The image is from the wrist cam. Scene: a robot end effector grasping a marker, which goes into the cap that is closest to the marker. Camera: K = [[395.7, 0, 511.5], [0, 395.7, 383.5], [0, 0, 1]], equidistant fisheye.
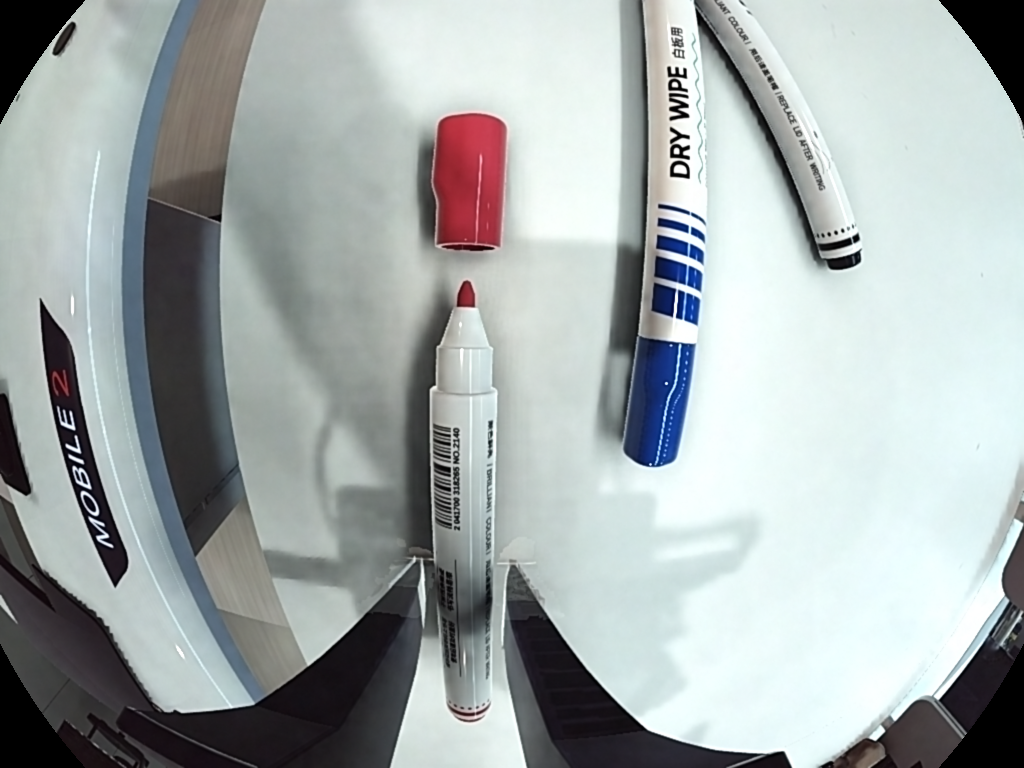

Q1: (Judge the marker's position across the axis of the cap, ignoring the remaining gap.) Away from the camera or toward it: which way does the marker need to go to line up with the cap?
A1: away
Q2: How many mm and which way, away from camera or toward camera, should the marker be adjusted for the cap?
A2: 4.7 mm away from the camera.
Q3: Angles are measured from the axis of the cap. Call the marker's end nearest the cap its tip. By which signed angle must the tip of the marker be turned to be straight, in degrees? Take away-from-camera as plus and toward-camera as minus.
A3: -4°
